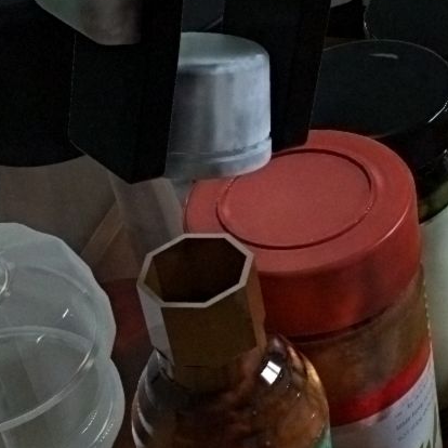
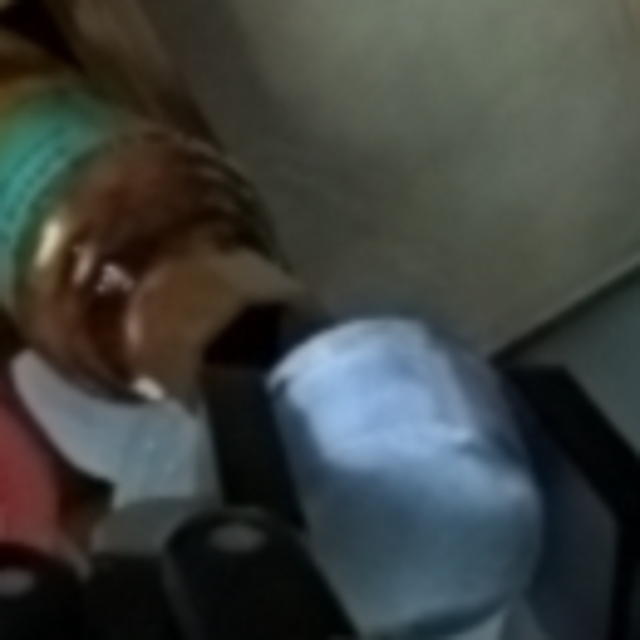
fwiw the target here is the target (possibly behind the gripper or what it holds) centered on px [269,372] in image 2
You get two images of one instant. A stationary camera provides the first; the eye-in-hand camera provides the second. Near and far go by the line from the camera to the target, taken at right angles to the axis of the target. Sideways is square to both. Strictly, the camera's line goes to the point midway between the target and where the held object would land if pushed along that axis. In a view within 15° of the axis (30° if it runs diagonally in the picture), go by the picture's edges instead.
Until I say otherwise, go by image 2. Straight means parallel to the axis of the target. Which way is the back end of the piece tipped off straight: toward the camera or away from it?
The back end is tipped toward the camera.

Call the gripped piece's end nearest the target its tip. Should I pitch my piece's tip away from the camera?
No.

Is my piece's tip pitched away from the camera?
Yes.

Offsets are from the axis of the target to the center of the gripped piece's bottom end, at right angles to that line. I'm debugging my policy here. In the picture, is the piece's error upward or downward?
Upward

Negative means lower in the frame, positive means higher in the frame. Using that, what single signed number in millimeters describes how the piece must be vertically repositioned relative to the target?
-2.6 mm

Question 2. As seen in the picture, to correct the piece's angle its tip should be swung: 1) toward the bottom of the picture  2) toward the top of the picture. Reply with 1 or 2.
1

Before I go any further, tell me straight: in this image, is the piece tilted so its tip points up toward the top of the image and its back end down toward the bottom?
Yes

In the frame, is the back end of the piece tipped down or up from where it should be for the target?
down

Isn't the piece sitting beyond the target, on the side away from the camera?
No

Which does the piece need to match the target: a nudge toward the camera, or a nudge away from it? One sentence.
It needs a nudge away from the camera.
